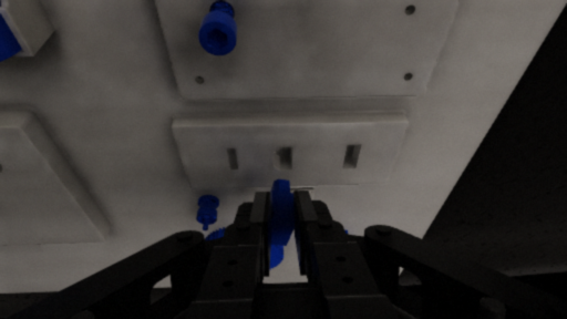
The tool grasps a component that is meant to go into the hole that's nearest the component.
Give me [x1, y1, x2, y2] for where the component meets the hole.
[230, 100, 370, 240]
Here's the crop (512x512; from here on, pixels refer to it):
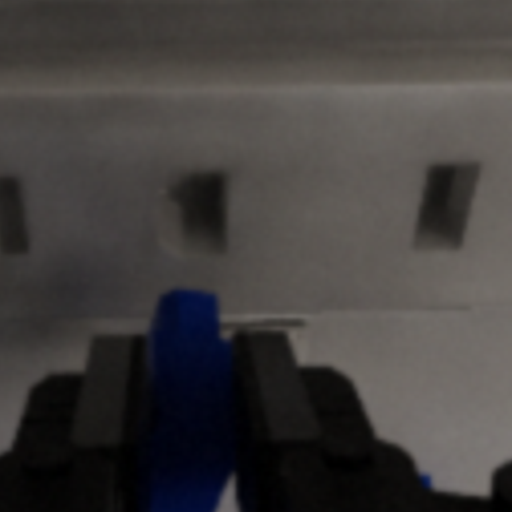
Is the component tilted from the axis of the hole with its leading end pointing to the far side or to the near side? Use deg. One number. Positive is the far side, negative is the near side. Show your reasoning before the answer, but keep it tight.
If it were straight, the component would be seen about 53° from end-on
It's seen about 48° from end-on
Its tail end leans 53 - 48 = 5° to the near side, so its leading end points to the far side
Final answer: 5
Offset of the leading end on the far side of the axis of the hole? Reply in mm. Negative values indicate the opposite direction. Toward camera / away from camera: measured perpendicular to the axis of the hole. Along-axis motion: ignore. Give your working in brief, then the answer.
Leading end at (176, 329), hole at (193, 217)
Gap along the axis ≈ 14.9 mm
Pushed straight in, it lands at (173, 251)
Its miss has a component of 32.7 px to the far side
Scale that way ≈ 4.39 px/mm
Offset = 32.7 / 4.39 = 7.4 mm
Final answer: 7.4
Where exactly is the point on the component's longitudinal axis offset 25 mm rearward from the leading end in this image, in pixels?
(181, 471)
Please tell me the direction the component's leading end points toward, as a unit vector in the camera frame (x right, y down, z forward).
[-0.04, -0.68, 0.74]
